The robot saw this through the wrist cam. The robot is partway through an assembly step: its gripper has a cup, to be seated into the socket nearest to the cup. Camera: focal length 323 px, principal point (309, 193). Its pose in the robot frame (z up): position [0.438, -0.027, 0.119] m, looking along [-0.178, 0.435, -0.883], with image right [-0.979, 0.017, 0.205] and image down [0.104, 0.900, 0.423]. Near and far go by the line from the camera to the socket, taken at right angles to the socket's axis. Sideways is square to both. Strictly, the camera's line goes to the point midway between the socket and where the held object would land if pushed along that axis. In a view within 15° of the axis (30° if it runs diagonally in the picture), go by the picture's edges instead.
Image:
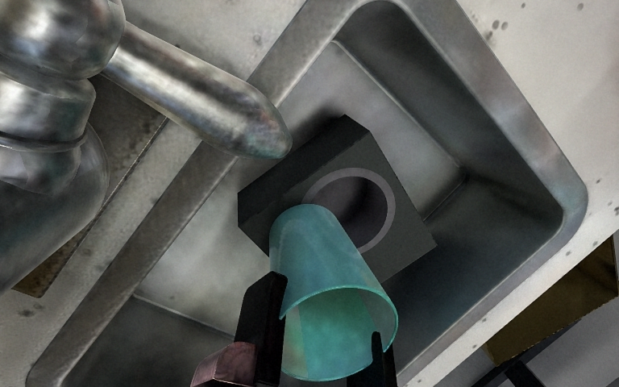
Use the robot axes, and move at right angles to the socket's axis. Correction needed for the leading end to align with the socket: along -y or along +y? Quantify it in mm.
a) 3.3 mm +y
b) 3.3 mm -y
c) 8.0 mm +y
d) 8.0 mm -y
d
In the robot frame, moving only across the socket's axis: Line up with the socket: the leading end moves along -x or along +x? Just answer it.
-x
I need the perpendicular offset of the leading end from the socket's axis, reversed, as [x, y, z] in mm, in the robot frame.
[-23.9, -8.0, 0.0]
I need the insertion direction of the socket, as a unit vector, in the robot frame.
[0.00, 0.00, -1.00]
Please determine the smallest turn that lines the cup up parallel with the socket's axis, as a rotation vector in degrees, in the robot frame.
[1, -1, 0]
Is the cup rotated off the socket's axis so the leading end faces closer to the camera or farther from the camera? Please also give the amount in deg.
closer, 0.7°
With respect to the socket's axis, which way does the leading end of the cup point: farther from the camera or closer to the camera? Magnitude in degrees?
closer, 0.7°
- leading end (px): (304, 234)
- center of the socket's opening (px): (347, 215)
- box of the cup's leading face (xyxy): [268, 202, 339, 263]
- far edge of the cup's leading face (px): (318, 259)
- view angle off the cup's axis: 35.2°
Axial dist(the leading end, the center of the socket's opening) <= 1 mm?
yes
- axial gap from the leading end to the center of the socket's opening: 0.5 mm
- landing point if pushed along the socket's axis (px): (304, 234)
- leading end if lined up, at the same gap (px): (348, 216)
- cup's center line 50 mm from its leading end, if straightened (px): (328, 301)
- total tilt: 1.3°
